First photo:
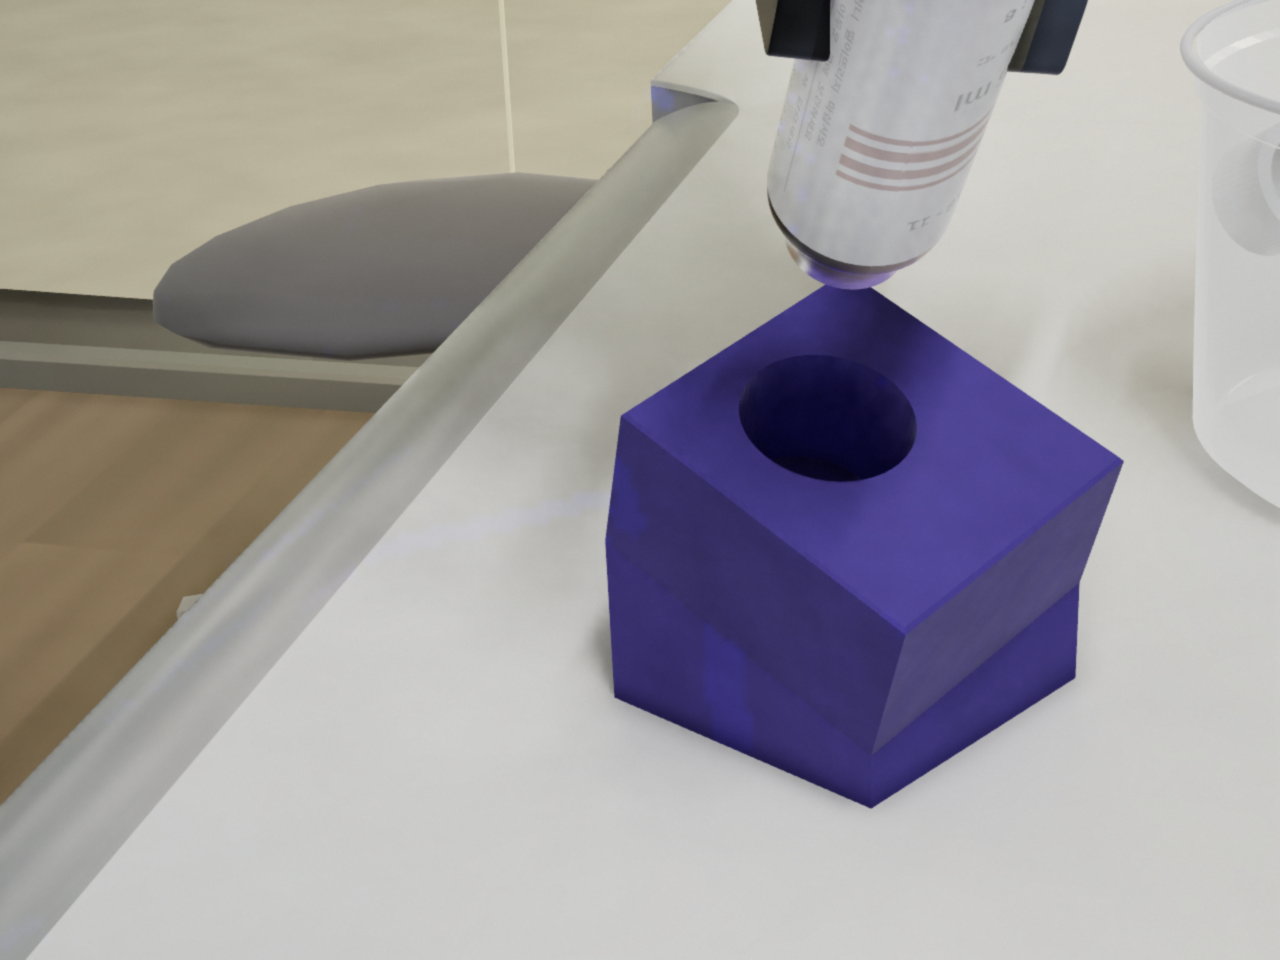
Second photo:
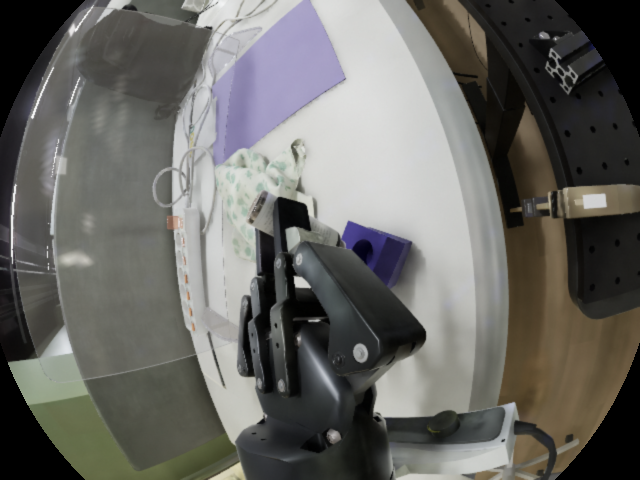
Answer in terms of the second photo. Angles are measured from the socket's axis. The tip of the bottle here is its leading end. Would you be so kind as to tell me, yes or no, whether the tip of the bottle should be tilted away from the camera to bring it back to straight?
Yes
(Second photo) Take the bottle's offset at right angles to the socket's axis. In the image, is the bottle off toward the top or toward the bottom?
Bottom
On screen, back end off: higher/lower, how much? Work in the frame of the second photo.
Higher, 11.6°
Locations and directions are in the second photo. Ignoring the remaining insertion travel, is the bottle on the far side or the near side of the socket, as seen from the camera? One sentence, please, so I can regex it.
It is on the near side.
